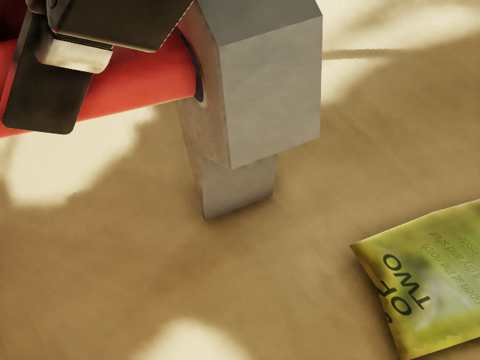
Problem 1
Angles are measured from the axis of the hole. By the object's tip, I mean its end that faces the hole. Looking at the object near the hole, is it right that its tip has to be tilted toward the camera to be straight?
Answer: Yes

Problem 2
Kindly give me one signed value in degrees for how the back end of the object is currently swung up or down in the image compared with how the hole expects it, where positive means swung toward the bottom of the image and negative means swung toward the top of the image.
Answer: -4°

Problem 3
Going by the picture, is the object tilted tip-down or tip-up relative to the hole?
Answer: tip-down

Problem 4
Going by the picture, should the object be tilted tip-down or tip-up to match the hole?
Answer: tip-up
